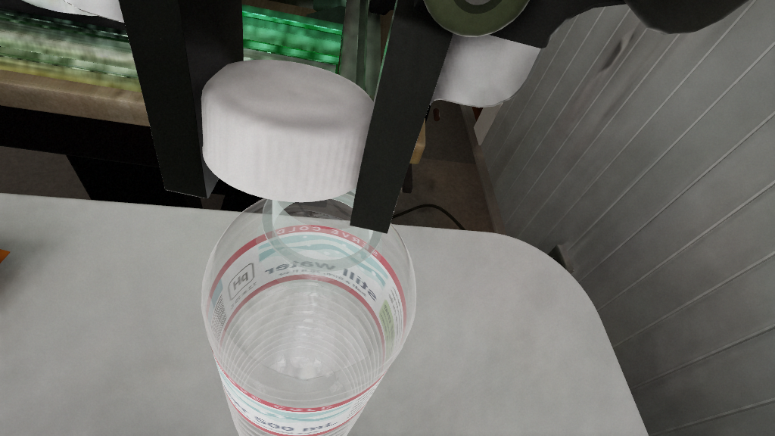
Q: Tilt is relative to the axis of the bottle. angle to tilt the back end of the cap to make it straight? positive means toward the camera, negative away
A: +12°
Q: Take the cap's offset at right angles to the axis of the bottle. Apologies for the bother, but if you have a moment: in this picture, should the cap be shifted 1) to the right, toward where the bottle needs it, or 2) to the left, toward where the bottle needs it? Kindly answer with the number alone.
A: 1
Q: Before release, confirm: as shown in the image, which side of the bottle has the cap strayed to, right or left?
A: Left
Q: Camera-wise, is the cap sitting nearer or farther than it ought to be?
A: nearer
